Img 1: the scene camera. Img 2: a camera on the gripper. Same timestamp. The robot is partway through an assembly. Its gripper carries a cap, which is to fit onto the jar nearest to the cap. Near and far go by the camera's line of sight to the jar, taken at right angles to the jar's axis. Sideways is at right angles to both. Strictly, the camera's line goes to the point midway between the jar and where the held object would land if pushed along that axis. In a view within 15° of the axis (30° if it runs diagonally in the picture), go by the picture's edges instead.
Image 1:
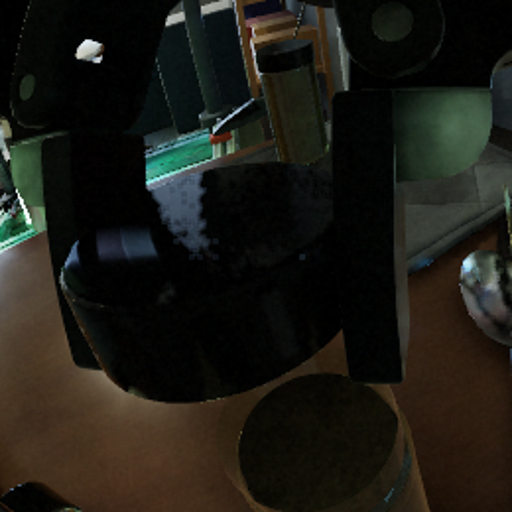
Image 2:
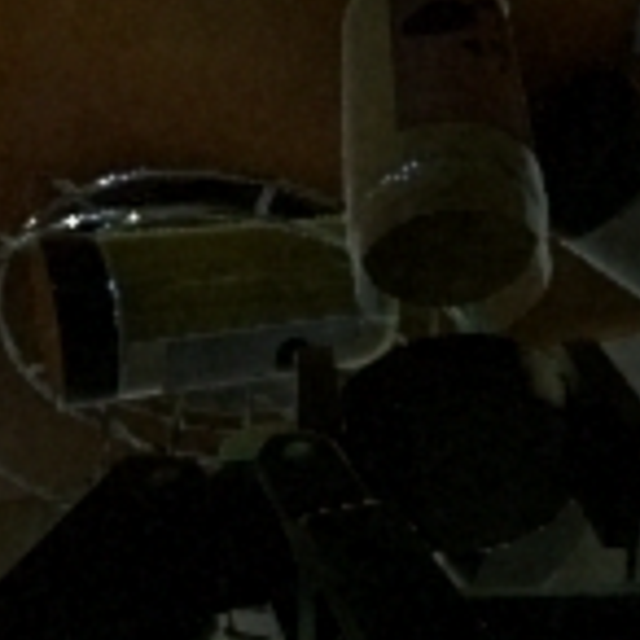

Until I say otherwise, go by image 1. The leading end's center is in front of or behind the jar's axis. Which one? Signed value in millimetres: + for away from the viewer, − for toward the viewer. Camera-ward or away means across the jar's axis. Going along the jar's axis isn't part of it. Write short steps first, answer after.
Image 1: leading end at [223, 296], jar at [314, 440]
Image 2: leading end at [450, 423], jar at [448, 249]
Let g be the gap along the axis, d the offset away from image 1's camera, and s the offset to the right in image 1
s ≈ -1.9 mm
In image 1 it looks 25.5 mm out along the axis: 0.51 g + 0.86 d + 0.02 s = 25.5
In image 2 it looks 31.0 mm out along the axis: 0.72 g - 0.63 d - 0.29 s = 31.0
Solving: g = 44.9 mm, d = 3.0 mm
Final answer: 3.0
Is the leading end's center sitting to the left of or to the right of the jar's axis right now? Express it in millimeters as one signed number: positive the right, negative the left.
-1.9
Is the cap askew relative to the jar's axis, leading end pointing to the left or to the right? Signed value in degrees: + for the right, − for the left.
-7
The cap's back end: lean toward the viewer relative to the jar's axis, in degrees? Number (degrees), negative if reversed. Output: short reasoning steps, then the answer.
Leading end at [223, 296]
10 mm back along its center line: [205, 238]
If it were straight, that would be at [199, 245]
The difference has a component of 4.9 px away from the viewer
At about 3.73 px/mm, that's 4.9 / 3.73 = 1.3 mm
Its back end leans asin(1.3 / 10) = 7° that way, so its leading end points toward the viewer
Final answer: -7
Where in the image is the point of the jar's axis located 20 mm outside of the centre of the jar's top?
[286, 393]
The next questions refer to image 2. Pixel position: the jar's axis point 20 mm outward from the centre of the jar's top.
[456, 322]
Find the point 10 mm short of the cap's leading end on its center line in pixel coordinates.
[457, 465]
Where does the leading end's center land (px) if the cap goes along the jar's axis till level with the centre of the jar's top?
[433, 245]
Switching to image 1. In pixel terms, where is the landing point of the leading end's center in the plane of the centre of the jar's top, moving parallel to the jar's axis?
[301, 435]
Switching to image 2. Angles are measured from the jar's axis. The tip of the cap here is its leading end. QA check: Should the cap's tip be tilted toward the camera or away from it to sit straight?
The tip should be tilted 10° toward the camera.
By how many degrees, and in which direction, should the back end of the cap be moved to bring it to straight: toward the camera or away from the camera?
10°, away from the camera
